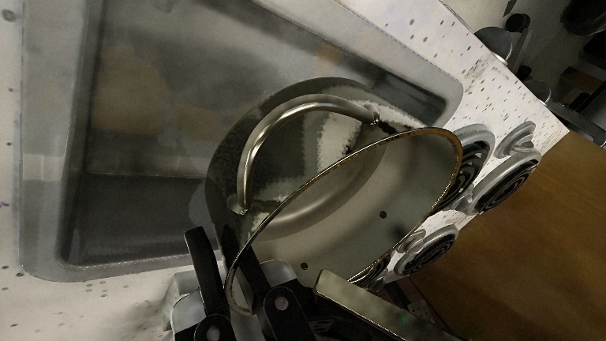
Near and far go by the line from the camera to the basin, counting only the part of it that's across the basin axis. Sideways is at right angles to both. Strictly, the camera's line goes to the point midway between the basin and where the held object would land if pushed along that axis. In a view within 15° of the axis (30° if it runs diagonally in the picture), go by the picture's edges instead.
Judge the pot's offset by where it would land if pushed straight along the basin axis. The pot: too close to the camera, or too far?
Too close
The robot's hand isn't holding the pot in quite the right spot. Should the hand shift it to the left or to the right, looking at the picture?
It should shift it to the left.
